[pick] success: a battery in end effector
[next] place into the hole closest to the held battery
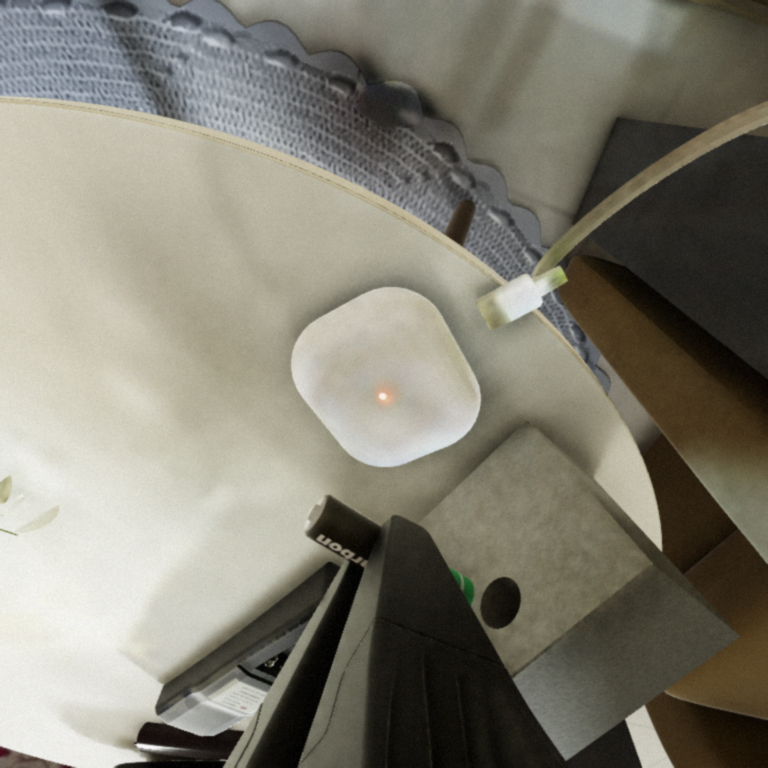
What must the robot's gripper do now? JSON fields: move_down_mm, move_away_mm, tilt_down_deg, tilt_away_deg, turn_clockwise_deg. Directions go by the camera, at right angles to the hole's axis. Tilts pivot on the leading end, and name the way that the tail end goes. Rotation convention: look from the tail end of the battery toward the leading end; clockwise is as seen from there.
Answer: {"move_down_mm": -4.4, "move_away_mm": 1.0, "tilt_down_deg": -1, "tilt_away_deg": -7, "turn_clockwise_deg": 0}
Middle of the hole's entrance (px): (499, 602)
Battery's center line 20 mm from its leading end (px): (397, 561)
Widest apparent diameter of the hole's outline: 53 px
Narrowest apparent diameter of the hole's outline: 39 px
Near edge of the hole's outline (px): (517, 612)
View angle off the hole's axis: 45°
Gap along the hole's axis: 12.5 mm
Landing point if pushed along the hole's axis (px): (494, 620)
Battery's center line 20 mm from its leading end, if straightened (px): (402, 563)
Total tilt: 7°
